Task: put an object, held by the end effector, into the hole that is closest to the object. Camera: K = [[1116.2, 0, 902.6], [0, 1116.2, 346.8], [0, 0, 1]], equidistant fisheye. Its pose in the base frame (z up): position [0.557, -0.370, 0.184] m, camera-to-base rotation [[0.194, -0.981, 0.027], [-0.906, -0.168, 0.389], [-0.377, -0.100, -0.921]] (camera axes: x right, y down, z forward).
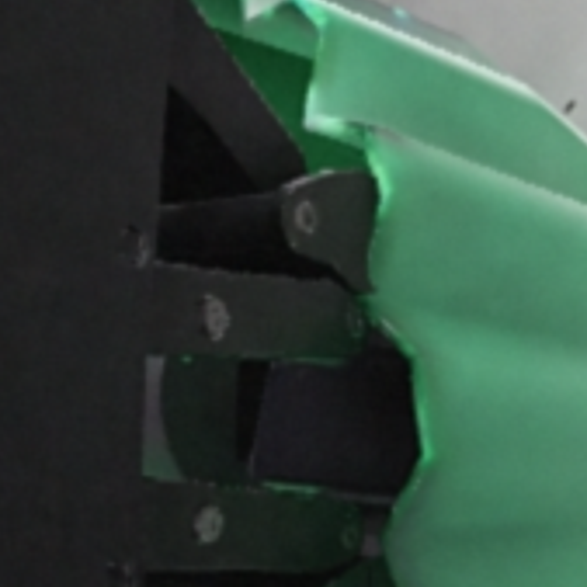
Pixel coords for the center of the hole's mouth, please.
(259, 395)
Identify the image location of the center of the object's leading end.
(269, 424)
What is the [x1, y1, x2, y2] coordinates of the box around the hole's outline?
[235, 325, 284, 464]
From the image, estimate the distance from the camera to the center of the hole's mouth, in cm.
18.8 cm
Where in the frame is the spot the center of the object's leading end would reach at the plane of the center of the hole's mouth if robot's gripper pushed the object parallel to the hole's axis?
(260, 423)
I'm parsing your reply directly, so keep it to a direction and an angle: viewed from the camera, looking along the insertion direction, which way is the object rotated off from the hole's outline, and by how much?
clockwise 13°
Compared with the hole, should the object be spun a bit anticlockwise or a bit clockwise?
anticlockwise
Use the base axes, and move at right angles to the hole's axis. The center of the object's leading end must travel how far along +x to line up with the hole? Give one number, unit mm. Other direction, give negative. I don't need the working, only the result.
4.4
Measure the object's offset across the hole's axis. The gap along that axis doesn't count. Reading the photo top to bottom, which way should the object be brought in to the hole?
Toward the top
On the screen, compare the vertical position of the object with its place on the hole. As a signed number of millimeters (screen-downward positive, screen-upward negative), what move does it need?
-4.5 mm
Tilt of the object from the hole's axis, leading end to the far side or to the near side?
Near side
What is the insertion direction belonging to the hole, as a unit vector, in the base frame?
[-0.18, 0.98, 0.00]
